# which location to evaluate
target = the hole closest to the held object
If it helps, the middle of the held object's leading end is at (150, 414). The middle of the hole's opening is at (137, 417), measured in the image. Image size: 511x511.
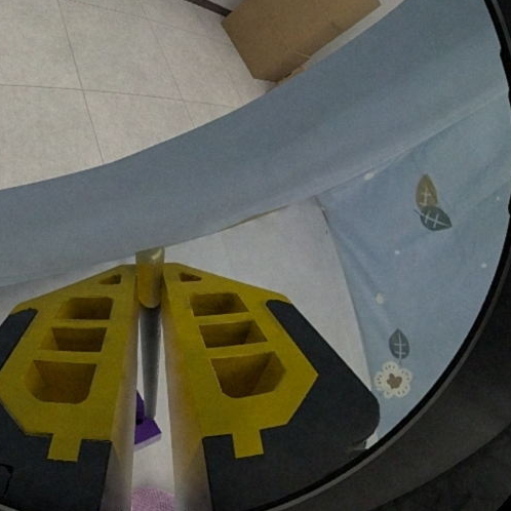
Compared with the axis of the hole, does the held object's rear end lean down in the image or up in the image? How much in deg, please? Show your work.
Leading end at (150, 414)
50 mm back along its center line: (150, 394)
If it were straight, that would be at (149, 396)
The difference has a component of 2.1 px up in the image
At about 1.75 px/mm, that's 2.1 / 1.75 = 1.2 mm
Its rear end leans asin(1.2 / 50) = 1° that way, so its leading end points down in the image
Answer: up, 1 deg
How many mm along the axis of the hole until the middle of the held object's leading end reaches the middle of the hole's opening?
Hard to tell from nearly end-on: roughly 0 to 14 mm. A look from the side would settle it.
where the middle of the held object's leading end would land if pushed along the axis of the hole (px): (150, 415)
